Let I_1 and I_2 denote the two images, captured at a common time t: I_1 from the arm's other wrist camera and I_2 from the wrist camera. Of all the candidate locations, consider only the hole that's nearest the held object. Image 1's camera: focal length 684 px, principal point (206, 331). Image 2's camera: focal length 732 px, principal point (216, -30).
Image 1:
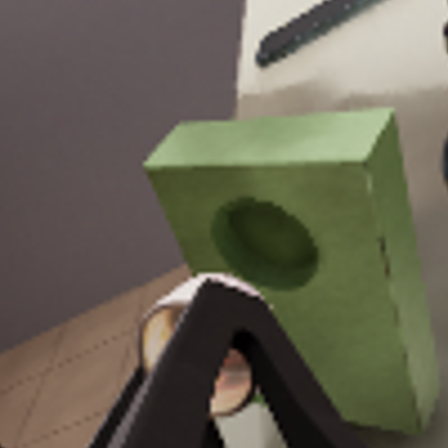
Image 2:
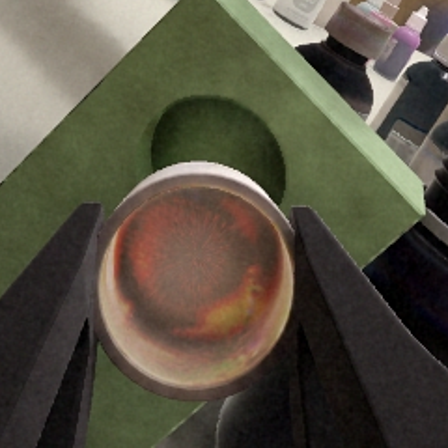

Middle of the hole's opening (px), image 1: (263, 246)
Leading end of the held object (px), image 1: (225, 327)
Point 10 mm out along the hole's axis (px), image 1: (247, 271)
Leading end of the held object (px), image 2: (197, 252)
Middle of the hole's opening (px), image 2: (208, 171)
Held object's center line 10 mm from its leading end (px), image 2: (197, 272)
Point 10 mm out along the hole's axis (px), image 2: (194, 187)
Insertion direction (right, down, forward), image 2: [0.25, -0.03, 0.97]
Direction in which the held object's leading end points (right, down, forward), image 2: [-0.02, 0.10, 0.99]
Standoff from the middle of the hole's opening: 33.0 mm
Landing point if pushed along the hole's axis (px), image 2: (242, 185)
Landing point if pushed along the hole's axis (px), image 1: (281, 237)

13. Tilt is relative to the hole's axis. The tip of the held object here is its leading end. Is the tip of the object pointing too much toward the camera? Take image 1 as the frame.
No

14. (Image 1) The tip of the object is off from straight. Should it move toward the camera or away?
toward

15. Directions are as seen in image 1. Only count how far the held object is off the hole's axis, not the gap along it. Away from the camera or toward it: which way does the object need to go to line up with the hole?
away

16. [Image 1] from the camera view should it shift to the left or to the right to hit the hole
to the left

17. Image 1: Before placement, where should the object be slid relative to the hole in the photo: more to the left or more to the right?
It should be slid more to the left.

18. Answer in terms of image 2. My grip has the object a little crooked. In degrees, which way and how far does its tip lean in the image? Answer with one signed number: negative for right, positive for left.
15°

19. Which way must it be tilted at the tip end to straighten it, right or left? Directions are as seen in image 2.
right
